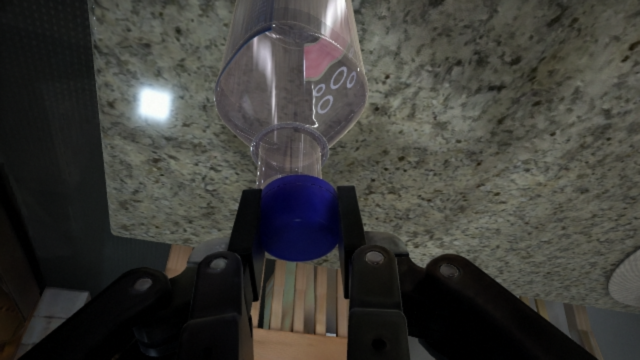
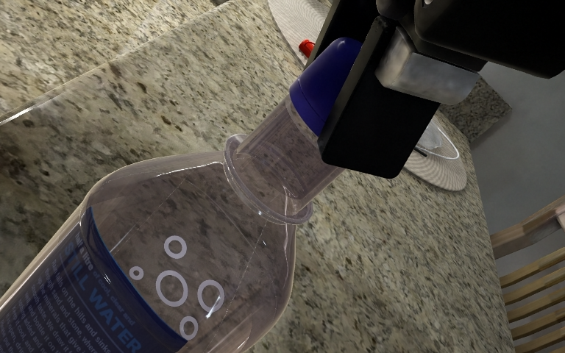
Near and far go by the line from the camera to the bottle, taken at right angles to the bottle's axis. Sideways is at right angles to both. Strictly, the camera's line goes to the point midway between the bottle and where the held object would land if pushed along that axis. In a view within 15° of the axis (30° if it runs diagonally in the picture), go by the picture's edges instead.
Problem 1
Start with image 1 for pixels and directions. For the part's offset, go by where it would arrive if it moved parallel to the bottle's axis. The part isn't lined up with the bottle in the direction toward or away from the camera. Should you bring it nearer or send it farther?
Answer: Nearer
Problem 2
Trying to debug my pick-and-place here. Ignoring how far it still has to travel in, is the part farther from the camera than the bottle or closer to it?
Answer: Farther
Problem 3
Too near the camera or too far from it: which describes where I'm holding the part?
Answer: Too far from it.
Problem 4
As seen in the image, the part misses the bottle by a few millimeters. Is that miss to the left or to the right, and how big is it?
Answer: To the right, 4 mm
